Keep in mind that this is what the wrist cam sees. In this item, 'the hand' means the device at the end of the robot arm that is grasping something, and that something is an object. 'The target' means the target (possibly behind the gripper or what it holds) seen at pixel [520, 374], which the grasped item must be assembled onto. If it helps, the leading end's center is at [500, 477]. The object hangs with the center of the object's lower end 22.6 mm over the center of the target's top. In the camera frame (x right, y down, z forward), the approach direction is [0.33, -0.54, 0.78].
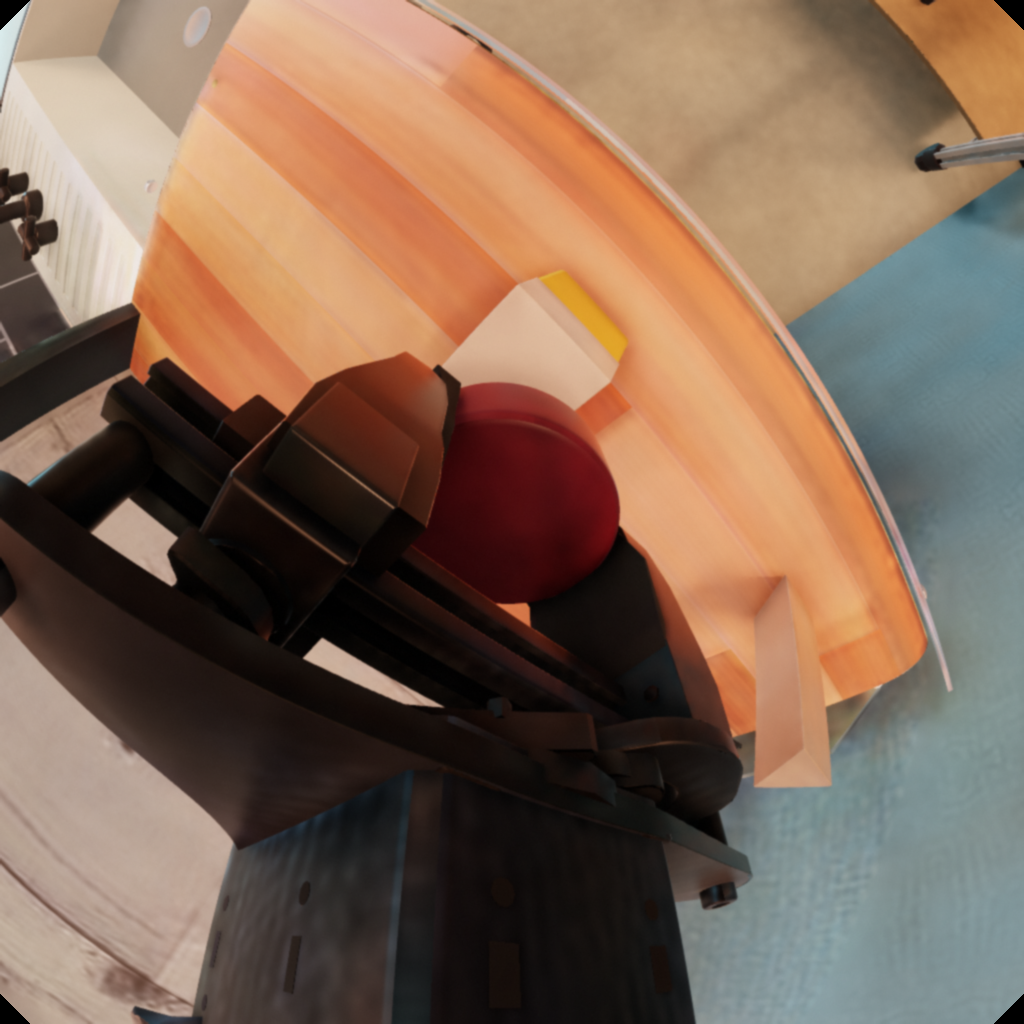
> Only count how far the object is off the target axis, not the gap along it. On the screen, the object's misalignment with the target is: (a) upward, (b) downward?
(b) downward
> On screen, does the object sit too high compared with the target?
No
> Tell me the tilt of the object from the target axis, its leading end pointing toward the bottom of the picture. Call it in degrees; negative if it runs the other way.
-1
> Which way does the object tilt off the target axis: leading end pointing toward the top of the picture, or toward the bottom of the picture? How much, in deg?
Up, 1 degree
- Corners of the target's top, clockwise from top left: [517, 282], [612, 382], [522, 455], [437, 369]
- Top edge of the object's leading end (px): [498, 379]
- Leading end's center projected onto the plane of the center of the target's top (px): [534, 431]
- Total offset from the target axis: 14.2 mm
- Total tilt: 17 degrees
